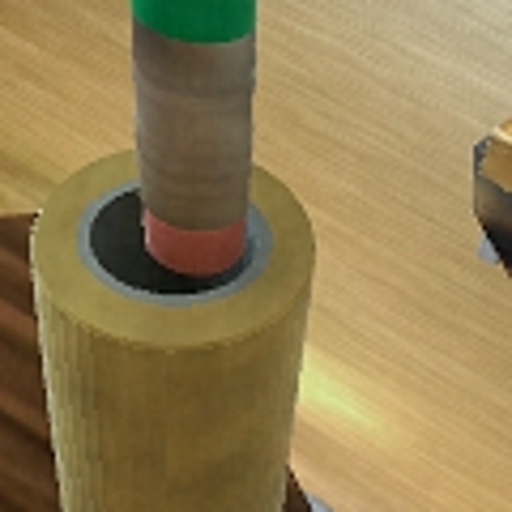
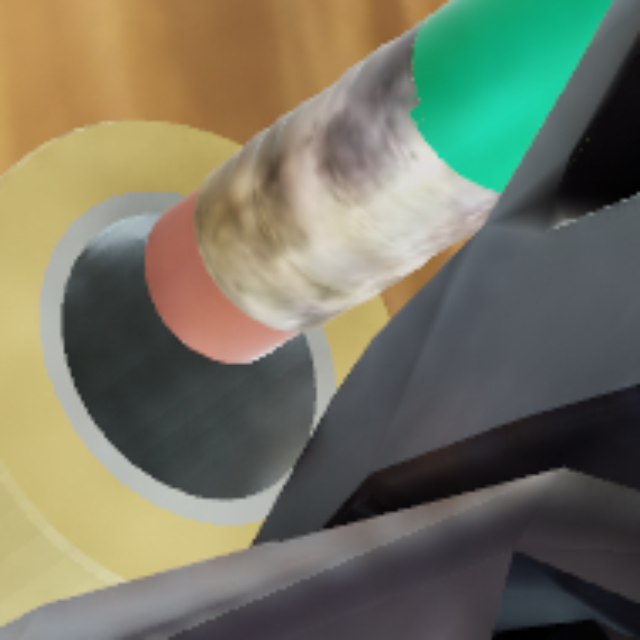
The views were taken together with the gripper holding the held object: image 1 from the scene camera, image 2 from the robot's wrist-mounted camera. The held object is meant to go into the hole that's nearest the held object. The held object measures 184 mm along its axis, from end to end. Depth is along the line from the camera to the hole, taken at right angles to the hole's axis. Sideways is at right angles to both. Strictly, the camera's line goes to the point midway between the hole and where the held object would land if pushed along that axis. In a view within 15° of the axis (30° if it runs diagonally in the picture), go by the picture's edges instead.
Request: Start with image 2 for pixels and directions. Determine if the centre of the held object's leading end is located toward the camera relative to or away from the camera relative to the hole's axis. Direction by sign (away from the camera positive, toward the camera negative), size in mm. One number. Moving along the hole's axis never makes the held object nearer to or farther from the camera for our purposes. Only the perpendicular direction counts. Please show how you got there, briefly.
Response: Image 2: leading end at [207, 288], hole at [190, 355]
Image 1: leading end at [195, 249], hole at [173, 236]
Let g be the gap along the axis, d the offset away from image 2's camera, and s the offset downward in image 2
s ≈ -2.2 mm
In image 2 it looks 2.7 mm out along the axis: 0.6 g + 0.8 d + 0.01 s = 2.7
In image 1 it looks -1.1 mm out along the axis: 0.71 g - 0.7 d + 0.07 s = -1.1
Solving: g = 1.2 mm, d = 2.5 mm
=> 2.5
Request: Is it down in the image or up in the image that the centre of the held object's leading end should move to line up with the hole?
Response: Down
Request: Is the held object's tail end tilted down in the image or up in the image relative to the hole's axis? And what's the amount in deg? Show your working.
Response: Leading end at [207, 288]
30 mm back along its center line: [535, 58]
If it were straight, that would be at [528, 44]
The difference has a component of 16.2 px down in the image
At about 21.84 px/mm, that's 16.2 / 21.84 = 0.7 mm
Its tail end leans asin(0.7 / 30) = 1° that way, so its leading end points up in the image
=> 1° down
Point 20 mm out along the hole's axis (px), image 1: [178, 59]
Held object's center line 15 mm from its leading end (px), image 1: [195, 117]
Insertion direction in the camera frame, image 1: [-0.14, 0.70, 0.70]
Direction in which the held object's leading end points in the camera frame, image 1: [-0.11, 0.70, 0.70]
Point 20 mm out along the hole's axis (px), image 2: [396, 202]
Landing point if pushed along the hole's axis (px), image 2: [196, 296]
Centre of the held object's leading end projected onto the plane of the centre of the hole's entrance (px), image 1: [194, 258]
